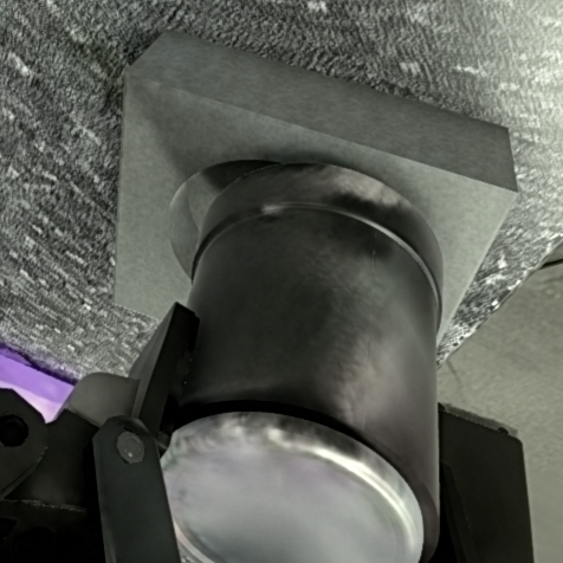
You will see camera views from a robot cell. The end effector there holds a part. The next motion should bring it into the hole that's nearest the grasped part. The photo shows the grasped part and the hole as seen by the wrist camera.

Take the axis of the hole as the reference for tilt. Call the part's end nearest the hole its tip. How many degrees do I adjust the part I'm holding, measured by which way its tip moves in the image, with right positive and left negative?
3°
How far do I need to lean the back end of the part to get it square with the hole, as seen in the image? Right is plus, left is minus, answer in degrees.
-3°
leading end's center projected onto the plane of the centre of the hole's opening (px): (322, 239)
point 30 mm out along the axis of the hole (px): (251, 330)
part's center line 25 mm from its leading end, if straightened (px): (299, 333)
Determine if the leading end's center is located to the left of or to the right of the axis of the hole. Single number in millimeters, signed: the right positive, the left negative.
13.3
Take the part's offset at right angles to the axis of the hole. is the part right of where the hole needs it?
yes
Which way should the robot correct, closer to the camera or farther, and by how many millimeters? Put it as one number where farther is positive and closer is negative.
+13.2 mm
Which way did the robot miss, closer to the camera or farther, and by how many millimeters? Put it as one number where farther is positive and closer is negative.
-13.2 mm
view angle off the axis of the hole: 49 degrees
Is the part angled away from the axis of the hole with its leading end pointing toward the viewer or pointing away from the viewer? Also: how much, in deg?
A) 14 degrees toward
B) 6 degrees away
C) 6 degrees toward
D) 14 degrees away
B
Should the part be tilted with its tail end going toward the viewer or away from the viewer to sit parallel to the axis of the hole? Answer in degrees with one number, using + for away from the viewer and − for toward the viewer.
6
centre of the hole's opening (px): (276, 253)
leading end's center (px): (317, 263)
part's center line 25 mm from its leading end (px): (306, 329)
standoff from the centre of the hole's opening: 10.0 mm
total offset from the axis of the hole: 18.8 mm
